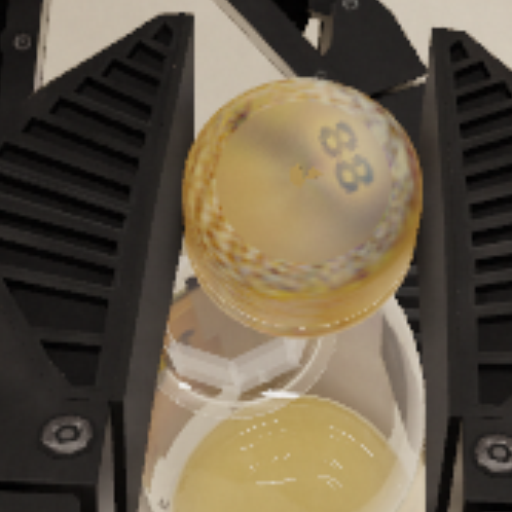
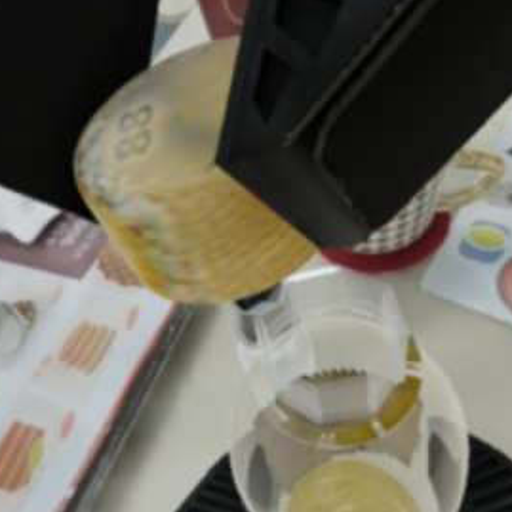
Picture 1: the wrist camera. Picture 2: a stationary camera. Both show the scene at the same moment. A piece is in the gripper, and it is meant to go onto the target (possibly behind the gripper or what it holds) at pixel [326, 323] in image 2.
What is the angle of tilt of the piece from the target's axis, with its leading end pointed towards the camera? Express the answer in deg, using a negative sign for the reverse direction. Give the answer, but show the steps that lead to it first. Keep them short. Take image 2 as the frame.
Leading end at [229, 215]
10 mm back along its center line: [204, 157]
If it were straight, that would be at [210, 157]
The difference has a component of 2.2 px away from the camera
At about 5.22 px/mm, that's 2.2 / 5.22 = 0.4 mm
Its upper end leans asin(0.4 / 10) = 2° that way, so its leading end points towards the camera
Answer: 2
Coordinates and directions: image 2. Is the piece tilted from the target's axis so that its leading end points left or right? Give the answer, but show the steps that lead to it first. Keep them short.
Leading end at [229, 215]
10 mm back along its center line: [204, 157]
If it were straight, that would be at [210, 157]
The difference has a component of 6.2 px left
At about 8.19 px/mm, that's 6.2 / 8.19 = 0.8 mm
Its upper end leans asin(0.8 / 10) = 5° that way, so its leading end points right
Answer: Right
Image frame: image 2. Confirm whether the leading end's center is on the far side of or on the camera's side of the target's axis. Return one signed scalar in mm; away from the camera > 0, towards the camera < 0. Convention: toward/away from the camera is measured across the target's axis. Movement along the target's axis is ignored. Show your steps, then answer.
Image 2: leading end at [229, 215], target at [326, 323]
Image 1: leading end at [300, 229], target at [228, 286]
Let g be the gap along the axis, d the offset away from image 2's camera, and s the offset to the right in image 2
s ≈ -10.6 mm
In image 2 it looks 16.4 mm out along the axis: 0.53 g + 0.84 d + 0.1 s = 16.4
In image 1 it looks 4.5 mm out along the axis: 0.35 g - 0.93 d - 0.14 s = 4.5
Solving: g = 23.9 mm, d = 5.7 mm
Answer: 5.7
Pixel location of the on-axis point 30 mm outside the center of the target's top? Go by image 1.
[205, 209]
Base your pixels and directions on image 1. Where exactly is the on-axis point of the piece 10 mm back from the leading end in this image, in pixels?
[302, 200]
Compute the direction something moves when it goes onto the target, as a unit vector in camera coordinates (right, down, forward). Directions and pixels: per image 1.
[0.01, 0.44, 0.90]
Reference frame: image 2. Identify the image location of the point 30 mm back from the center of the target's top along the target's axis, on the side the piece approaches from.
[309, 187]
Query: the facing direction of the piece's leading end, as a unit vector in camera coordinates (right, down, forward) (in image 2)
[0.35, 0.54, 0.77]
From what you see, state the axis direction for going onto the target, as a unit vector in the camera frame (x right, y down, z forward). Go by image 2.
[0.27, 0.52, 0.81]
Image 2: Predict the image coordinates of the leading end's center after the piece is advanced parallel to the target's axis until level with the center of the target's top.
[259, 310]
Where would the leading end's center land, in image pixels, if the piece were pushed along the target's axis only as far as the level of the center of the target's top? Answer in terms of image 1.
[310, 288]
